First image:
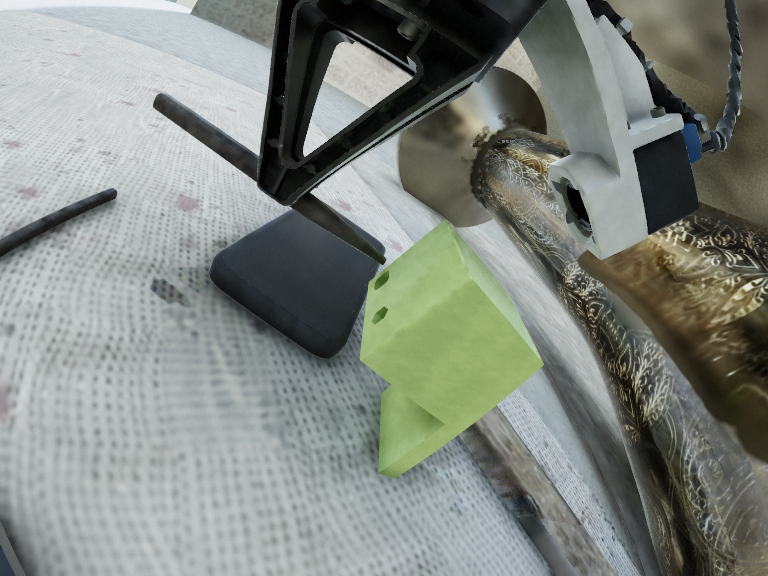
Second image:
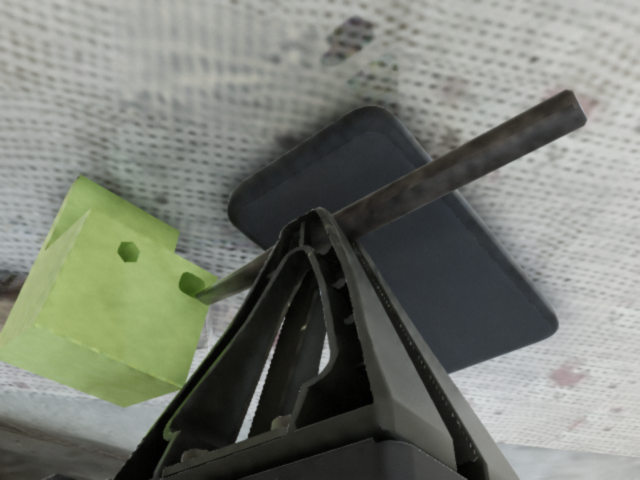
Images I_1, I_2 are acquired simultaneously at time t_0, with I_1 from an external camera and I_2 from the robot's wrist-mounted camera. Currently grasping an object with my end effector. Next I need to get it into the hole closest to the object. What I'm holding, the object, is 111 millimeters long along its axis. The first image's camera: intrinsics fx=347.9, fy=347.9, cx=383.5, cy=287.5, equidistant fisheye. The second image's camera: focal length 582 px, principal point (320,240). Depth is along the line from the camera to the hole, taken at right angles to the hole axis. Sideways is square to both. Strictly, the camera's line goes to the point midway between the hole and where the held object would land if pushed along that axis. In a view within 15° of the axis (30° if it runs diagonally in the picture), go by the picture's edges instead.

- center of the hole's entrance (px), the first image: (381,280)
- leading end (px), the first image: (384,261)
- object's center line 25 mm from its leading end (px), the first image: (326,218)
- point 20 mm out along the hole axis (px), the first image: (339,240)
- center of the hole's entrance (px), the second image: (192,285)
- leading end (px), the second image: (202,300)
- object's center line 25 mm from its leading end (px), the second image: (265,267)
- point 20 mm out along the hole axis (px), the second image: (229,265)
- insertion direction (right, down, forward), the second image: [-0.66, 0.33, 0.67]
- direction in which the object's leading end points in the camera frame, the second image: [-0.78, 0.40, 0.47]
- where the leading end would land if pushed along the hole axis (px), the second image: (196,303)
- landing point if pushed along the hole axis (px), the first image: (391,268)
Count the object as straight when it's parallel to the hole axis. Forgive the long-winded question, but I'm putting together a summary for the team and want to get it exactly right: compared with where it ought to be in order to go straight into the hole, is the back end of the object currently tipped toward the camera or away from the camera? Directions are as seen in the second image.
Away
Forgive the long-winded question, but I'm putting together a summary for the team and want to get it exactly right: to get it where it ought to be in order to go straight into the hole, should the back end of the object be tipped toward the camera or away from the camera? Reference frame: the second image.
Toward
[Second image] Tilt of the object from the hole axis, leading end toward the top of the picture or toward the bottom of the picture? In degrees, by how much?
0°
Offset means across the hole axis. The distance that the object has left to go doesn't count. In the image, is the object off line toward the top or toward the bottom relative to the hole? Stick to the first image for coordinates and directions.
Toward the top
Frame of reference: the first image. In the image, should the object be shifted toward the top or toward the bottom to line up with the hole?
Toward the bottom
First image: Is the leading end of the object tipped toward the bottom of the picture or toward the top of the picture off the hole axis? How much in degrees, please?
7° up
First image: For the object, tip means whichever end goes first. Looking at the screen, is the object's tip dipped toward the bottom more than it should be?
No
